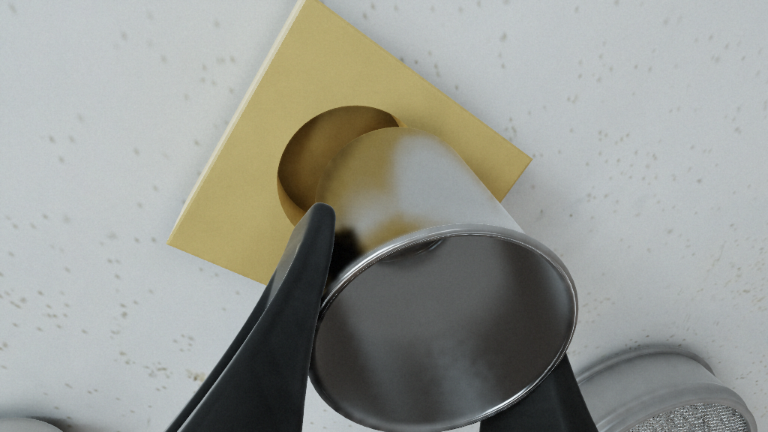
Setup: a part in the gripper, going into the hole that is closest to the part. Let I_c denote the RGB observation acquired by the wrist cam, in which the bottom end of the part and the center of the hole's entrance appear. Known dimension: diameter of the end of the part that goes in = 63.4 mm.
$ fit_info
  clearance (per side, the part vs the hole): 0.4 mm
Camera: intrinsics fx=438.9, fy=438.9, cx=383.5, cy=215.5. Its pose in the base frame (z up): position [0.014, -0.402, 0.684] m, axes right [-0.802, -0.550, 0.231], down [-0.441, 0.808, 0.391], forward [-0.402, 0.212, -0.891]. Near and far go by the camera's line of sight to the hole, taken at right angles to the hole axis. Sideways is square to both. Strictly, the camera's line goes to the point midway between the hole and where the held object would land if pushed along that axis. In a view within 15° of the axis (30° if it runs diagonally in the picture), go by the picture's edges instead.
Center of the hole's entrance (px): (354, 182)
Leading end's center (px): (392, 198)
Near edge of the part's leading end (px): (355, 137)
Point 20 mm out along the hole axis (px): (363, 199)
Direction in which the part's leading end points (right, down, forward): [-0.15, -0.49, 0.86]
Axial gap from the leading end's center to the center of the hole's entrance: 14 mm
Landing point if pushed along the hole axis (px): (384, 187)

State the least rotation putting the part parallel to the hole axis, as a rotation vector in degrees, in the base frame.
[8, 0, 0]

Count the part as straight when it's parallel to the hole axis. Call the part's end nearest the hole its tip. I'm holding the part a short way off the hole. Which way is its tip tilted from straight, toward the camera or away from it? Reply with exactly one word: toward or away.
toward

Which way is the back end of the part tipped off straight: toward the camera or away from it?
The back end is tipped away from the camera.

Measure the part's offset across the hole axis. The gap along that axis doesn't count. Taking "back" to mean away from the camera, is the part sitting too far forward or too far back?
too far back

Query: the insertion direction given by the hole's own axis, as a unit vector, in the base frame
[0.00, 0.00, -1.00]

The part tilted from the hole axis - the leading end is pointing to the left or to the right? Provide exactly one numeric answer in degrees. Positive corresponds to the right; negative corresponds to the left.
7.1

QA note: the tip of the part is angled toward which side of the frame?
Right

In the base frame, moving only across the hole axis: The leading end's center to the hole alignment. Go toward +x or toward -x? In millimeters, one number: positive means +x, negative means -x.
13
